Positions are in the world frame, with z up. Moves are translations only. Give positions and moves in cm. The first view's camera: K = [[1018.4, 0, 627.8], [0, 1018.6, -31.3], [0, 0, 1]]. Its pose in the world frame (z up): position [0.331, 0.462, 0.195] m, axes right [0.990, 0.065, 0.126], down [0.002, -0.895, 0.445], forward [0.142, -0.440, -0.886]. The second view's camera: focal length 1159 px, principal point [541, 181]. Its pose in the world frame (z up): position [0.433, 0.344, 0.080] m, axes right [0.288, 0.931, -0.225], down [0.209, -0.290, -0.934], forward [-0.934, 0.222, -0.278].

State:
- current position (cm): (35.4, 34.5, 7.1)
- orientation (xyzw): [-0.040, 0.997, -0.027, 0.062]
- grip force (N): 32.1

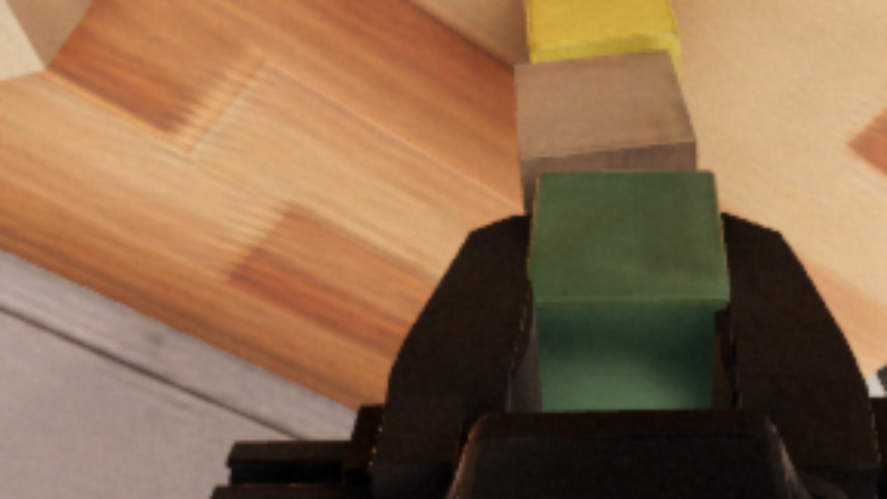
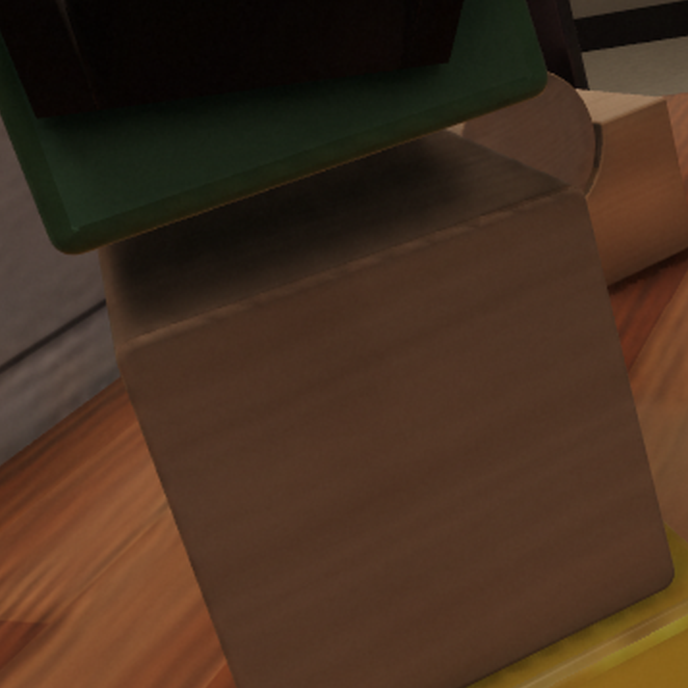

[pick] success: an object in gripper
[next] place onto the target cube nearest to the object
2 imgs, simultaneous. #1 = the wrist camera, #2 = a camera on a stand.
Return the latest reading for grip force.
32.1 N
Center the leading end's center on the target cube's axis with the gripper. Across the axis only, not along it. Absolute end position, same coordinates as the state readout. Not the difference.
(35.2, 34.5, 7.1)
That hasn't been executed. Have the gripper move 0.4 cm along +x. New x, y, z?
(35.8, 34.5, 7.1)
